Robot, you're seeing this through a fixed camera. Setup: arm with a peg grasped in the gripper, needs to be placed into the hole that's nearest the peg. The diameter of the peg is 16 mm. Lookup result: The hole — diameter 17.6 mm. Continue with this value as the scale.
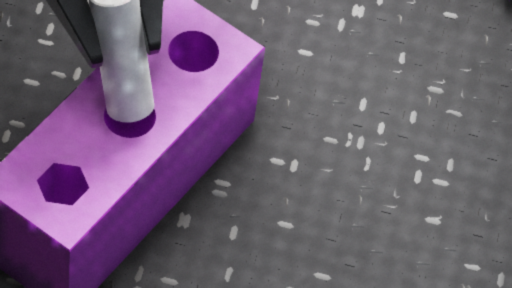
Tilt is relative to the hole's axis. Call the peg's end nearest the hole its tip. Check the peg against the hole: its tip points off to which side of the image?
Right

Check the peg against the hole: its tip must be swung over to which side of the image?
Left

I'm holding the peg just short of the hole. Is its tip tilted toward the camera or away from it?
Toward the camera.

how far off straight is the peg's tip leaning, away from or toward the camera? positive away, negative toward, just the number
-16.3°
